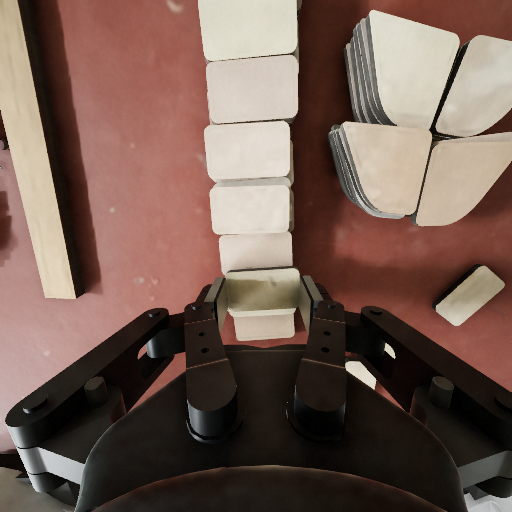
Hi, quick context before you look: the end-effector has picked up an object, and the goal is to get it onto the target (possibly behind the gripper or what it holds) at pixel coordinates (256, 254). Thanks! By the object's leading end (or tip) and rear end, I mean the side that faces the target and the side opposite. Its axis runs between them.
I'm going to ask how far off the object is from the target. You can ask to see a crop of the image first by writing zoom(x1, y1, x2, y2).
zoom(150, 170, 330, 350)
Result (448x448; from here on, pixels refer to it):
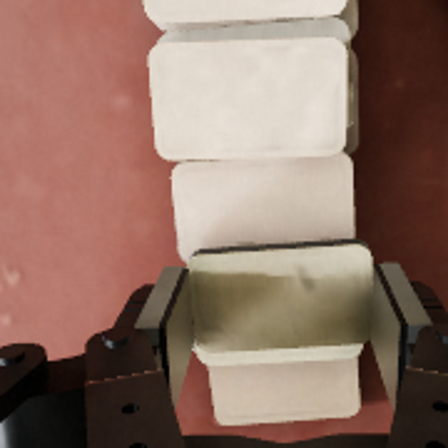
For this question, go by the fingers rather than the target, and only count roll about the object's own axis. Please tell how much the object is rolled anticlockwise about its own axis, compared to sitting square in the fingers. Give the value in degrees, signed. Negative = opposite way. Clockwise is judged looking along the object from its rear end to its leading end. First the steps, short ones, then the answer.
Across its leading end, its midline runs from (193,298) to (370,287)
Square in the fingers, that would run from (192,294) to (370,291)
So it's rolled about 3° anticlockwise
Final answer: 3
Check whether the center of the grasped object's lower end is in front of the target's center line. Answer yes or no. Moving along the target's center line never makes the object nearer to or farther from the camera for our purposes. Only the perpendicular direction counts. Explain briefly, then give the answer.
Leading end at (281,293), target at (264,209)
Gap along the axis ≈ 5.3 mm
Pushed straight on, it lands at (281,285)
Its miss has a component of 75.3 px away from the viewer
Scale that way ≈ 3.46 px/mm
Offset = 75.3 / 3.46 = 21.8 mm
Final answer: No
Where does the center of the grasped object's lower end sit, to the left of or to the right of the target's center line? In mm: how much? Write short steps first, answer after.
Leading end at (281,293), target at (264,209)
Gap along the axis ≈ 5.3 mm
Pushed straight on, it lands at (281,285)
Its miss has a component of 17.2 px to the right
Scale that way ≈ 3.68 px/mm
Offset = 17.2 / 3.68 = 4.7 mm
Final answer: 4.7 mm right
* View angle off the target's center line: 16°
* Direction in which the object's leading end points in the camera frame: [0.02, -0.31, 0.95]
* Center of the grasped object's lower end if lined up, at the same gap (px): (264,215)
